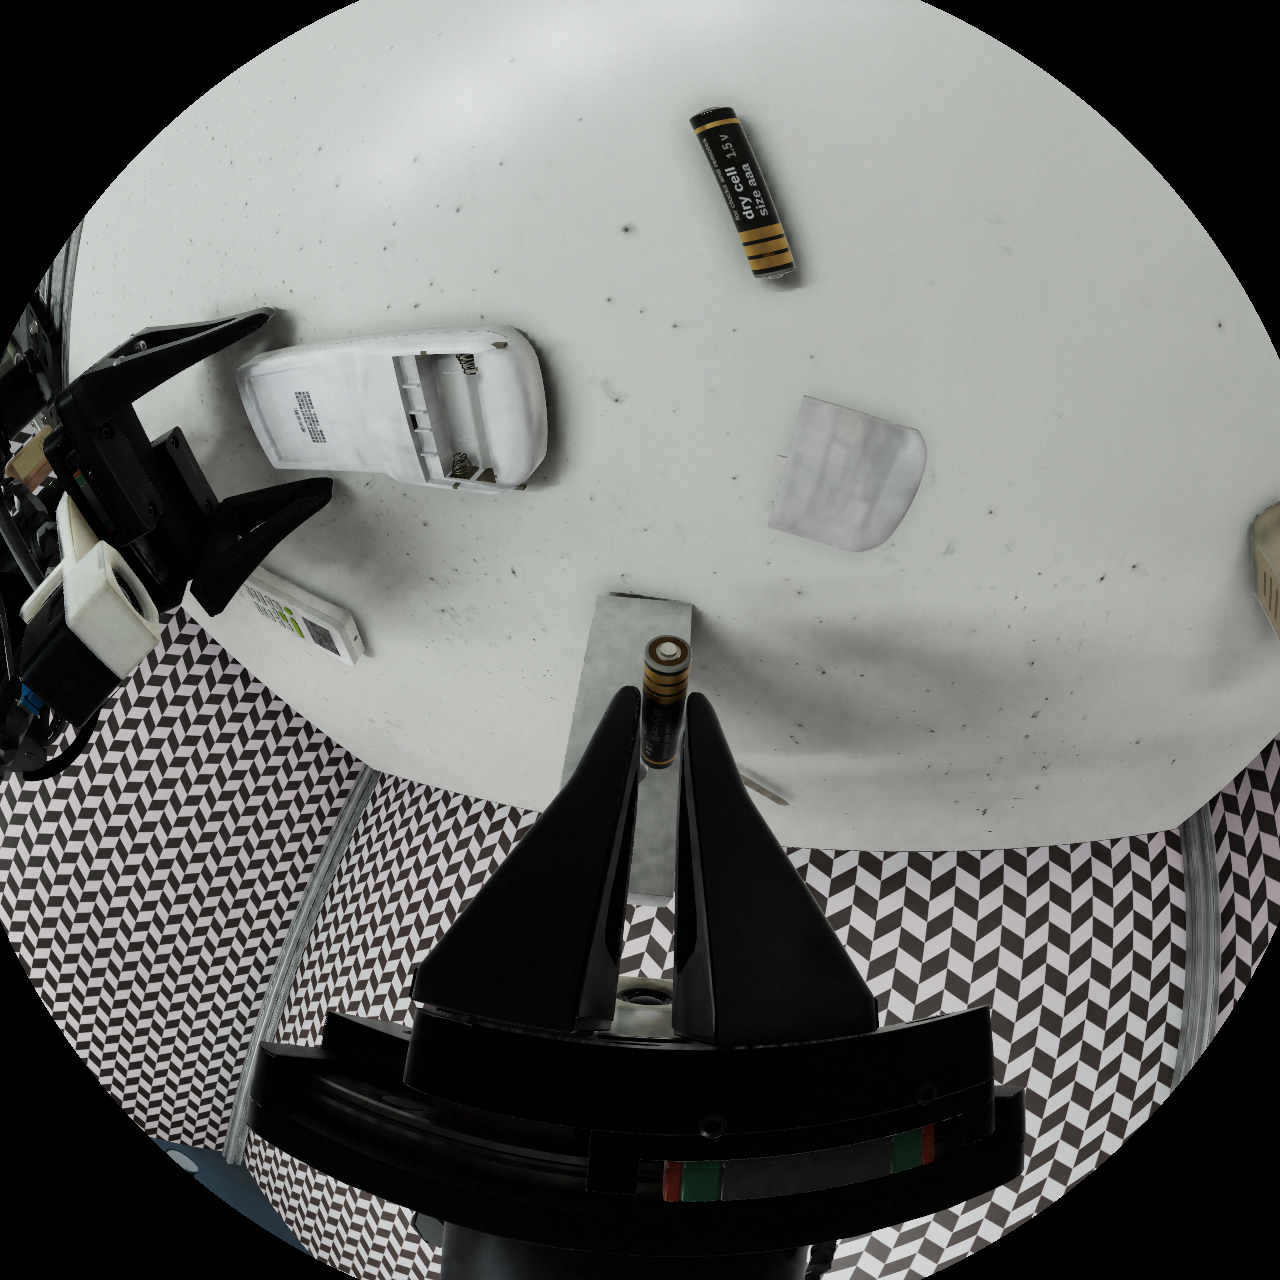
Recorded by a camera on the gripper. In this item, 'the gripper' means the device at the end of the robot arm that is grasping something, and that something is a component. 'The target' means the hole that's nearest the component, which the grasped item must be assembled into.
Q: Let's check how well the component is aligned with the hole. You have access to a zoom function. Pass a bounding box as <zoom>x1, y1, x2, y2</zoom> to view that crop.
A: <zoom>570, 670, 760, 860</zoom>
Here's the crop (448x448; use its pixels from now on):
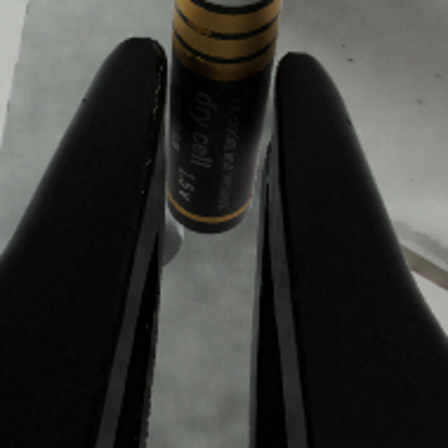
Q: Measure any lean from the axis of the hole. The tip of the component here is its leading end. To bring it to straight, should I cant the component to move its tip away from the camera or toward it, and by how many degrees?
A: Tip away from the camera, 8°
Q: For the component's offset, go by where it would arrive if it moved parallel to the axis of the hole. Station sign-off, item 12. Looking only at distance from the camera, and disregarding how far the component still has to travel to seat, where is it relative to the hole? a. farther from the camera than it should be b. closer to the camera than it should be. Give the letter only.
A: b
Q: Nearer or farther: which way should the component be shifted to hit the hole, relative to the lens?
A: Farther
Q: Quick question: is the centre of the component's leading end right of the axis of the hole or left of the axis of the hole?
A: Right
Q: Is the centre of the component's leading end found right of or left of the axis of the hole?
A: Right
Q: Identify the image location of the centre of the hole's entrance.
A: x=137, y=231
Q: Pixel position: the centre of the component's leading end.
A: x=208, y=202
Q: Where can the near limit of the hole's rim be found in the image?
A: x=134, y=274
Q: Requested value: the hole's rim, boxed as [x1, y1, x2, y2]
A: [91, 189, 183, 274]
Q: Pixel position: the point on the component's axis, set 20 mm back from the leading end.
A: x=218, y=104
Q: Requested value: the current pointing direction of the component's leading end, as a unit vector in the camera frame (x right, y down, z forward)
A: [-0.02, 0.70, 0.71]
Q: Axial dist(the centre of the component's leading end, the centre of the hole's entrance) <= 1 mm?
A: No
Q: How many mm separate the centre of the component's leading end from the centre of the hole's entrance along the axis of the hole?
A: 18.3 mm
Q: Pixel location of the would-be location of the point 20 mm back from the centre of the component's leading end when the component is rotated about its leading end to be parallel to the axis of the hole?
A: x=219, y=126
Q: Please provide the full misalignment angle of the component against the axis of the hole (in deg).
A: 8
